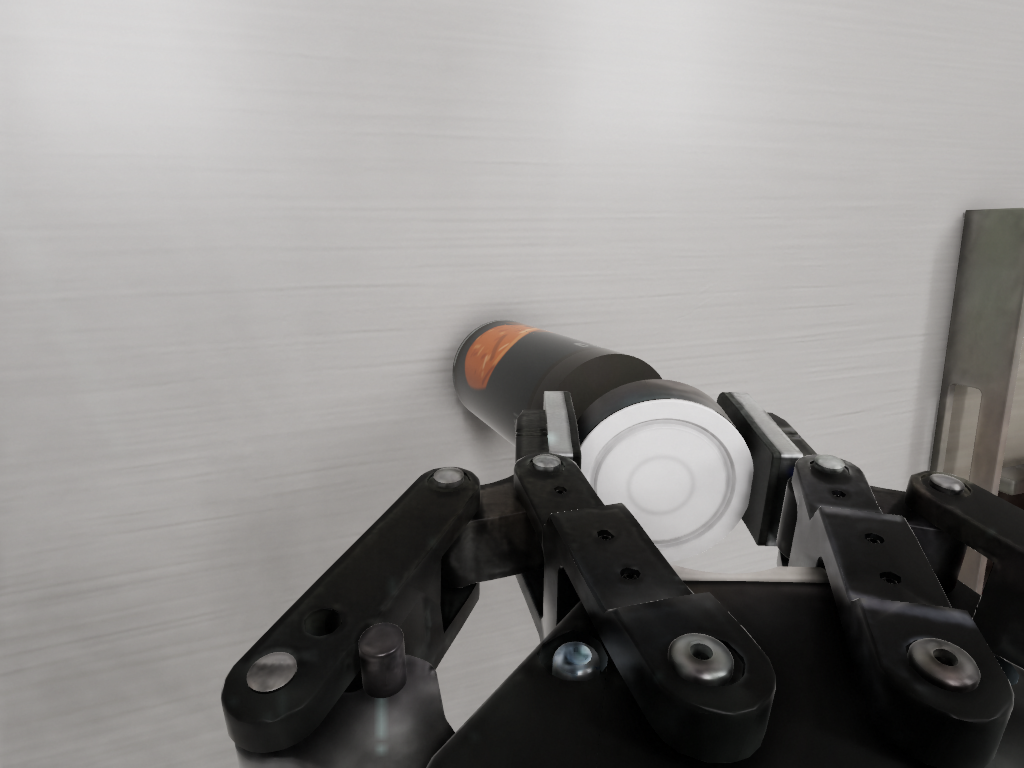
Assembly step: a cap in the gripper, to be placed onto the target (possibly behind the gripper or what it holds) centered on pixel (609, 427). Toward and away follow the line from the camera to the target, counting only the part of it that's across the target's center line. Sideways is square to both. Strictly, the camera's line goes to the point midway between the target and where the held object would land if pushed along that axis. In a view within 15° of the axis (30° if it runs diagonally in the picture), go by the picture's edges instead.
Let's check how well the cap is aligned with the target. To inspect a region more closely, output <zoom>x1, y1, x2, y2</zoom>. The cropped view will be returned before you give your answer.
<zoom>450, 250, 780, 580</zoom>
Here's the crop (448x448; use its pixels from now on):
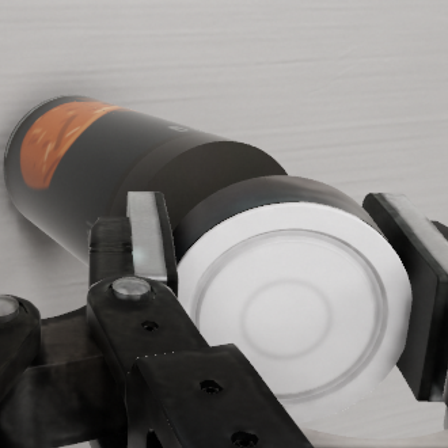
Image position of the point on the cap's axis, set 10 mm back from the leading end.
x=283, y=312
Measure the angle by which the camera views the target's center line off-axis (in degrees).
33°
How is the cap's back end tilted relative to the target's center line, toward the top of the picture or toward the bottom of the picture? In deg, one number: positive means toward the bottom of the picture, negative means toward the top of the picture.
18
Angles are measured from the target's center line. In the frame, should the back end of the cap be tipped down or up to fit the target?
up
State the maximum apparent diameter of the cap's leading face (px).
235 px
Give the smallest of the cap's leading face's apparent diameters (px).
205 px
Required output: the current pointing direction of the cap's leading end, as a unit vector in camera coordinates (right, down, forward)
[0.02, -0.35, 0.94]
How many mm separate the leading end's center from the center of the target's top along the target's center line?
24.1 mm
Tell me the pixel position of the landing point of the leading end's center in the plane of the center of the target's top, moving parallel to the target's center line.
x=205, y=246
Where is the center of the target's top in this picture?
x=217, y=240
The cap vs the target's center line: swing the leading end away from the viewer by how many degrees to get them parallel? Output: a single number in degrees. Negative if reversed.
-15
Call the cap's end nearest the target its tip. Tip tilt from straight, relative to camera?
15° away from the camera.
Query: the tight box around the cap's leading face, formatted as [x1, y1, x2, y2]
[156, 175, 389, 383]
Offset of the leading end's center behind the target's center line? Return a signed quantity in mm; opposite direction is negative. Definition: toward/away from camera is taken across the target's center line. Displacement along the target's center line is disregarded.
-1.6
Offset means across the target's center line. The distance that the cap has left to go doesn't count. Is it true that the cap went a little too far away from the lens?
No
